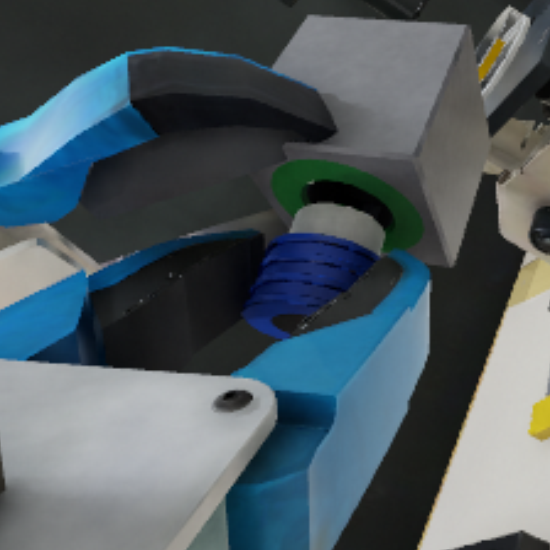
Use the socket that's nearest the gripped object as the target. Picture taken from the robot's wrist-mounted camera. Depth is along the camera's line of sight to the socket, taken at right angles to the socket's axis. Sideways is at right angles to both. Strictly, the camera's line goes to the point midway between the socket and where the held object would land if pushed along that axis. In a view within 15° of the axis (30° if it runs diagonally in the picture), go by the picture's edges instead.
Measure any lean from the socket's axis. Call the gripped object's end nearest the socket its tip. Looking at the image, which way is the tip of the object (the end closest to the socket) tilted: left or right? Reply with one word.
left

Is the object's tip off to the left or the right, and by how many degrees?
The left, 6.1°
